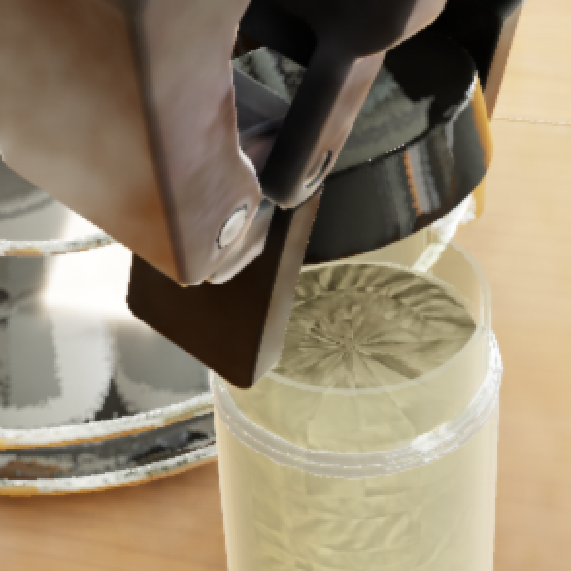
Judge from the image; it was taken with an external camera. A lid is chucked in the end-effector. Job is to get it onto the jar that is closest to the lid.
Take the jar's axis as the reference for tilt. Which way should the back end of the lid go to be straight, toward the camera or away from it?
Toward the camera, by 9°.

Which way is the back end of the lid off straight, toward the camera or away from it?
Away from the camera, by 9°.

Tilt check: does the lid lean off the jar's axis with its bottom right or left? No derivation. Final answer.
Right

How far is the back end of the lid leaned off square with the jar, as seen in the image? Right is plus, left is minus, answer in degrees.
-12°

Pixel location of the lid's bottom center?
[332, 176]

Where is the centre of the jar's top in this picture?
[351, 297]

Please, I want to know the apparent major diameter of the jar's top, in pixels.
276

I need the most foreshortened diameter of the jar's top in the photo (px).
183

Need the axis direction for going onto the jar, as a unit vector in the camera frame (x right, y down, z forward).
[0.08, 0.79, 0.60]

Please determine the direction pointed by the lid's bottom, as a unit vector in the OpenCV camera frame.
[0.27, 0.85, 0.45]

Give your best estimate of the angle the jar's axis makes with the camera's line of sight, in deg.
48

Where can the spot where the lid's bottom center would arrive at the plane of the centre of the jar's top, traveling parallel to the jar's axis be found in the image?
[336, 295]
